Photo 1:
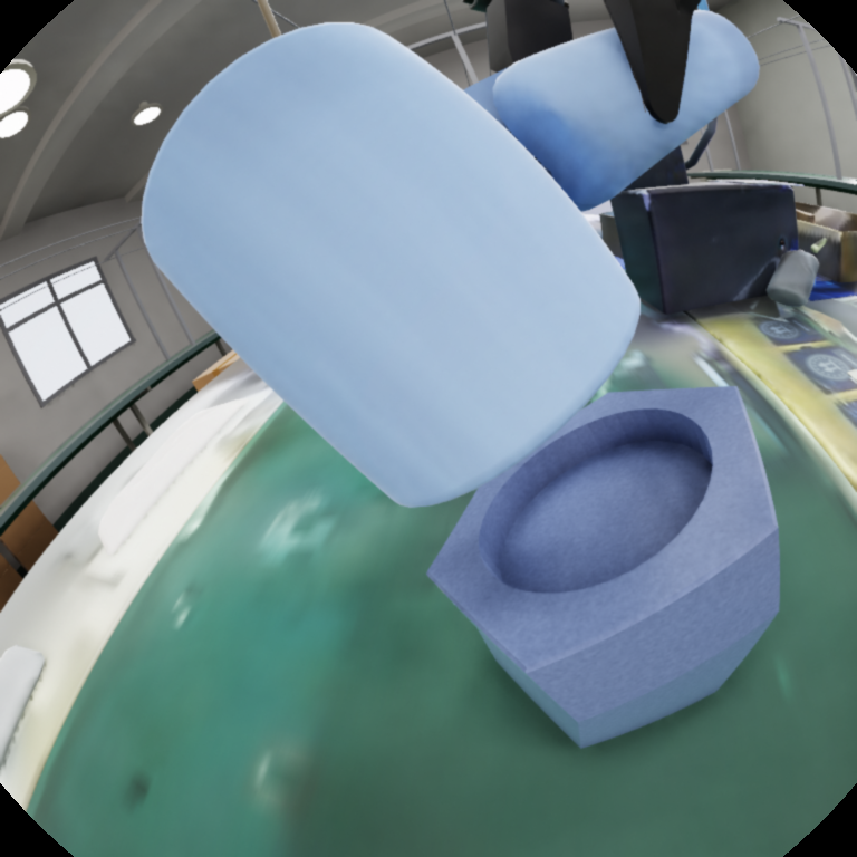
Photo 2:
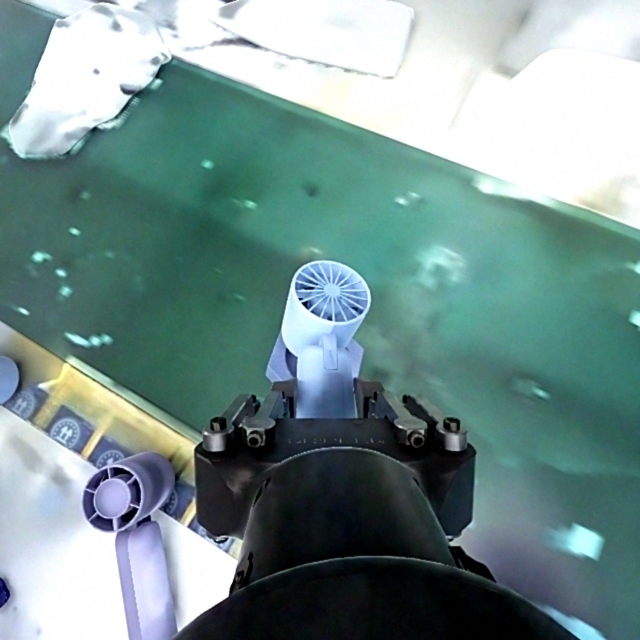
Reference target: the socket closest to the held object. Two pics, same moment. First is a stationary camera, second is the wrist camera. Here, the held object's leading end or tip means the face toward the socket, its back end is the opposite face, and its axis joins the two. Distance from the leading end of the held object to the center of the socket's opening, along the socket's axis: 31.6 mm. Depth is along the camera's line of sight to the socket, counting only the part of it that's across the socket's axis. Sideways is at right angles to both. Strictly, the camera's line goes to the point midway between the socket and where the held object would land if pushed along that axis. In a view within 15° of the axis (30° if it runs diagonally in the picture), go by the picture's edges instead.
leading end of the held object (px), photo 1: (507, 387)
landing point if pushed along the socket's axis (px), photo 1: (586, 520)
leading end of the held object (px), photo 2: (314, 334)
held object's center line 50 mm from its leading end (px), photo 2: (330, 295)
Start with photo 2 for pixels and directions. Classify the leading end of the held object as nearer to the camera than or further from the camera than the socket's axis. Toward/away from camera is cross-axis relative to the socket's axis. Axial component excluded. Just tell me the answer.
further
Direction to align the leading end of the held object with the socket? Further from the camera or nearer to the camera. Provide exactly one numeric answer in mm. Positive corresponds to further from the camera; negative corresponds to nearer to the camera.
-2
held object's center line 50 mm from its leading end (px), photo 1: (300, 174)
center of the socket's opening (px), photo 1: (587, 485)
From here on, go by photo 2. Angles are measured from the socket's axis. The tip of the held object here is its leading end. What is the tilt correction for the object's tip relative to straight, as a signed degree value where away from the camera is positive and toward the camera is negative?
+8°
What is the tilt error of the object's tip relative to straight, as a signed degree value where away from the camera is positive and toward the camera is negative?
-8°
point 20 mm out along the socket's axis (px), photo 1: (546, 412)
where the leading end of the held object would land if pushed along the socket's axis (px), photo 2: (307, 349)
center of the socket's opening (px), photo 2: (318, 357)
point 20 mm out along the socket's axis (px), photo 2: (323, 348)
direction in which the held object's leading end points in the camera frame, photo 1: [0.68, 0.70, 0.21]
